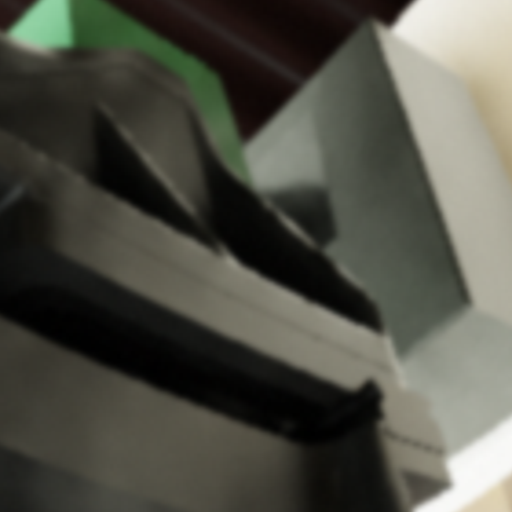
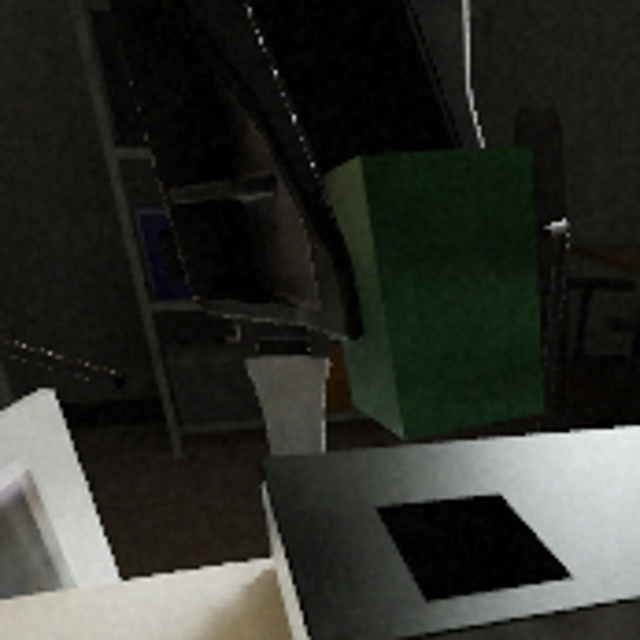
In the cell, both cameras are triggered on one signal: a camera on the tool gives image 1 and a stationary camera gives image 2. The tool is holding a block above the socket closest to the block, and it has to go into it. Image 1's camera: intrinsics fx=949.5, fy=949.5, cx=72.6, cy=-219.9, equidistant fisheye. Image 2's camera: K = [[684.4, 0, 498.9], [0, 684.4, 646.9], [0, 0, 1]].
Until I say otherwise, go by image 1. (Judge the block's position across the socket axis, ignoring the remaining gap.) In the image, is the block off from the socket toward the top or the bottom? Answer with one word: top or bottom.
bottom
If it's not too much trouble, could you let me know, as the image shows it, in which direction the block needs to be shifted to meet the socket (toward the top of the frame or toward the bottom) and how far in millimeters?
Toward the top of the frame, 2 mm
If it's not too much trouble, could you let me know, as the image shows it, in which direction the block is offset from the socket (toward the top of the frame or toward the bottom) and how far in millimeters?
Toward the bottom of the frame, 2 mm
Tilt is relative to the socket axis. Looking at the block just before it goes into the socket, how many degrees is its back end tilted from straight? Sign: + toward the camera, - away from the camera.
+10°
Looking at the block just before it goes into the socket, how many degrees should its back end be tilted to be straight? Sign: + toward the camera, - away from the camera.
-10°
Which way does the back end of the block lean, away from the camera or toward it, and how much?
Toward the camera, 10 degrees.
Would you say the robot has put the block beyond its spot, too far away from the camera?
No
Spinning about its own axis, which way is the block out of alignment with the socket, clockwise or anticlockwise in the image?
It's out anticlockwise.
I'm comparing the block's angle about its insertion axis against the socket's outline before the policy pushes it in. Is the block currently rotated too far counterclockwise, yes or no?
Yes.
